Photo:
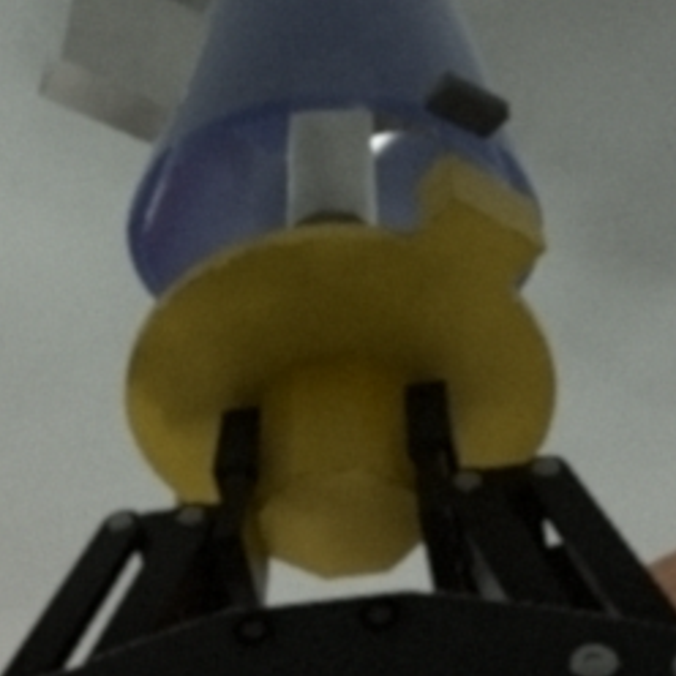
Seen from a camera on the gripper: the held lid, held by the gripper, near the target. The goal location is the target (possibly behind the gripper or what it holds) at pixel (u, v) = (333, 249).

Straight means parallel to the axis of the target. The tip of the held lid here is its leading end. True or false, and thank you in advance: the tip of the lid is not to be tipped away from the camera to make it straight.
True
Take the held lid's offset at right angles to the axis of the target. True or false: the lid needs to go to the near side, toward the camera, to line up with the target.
True
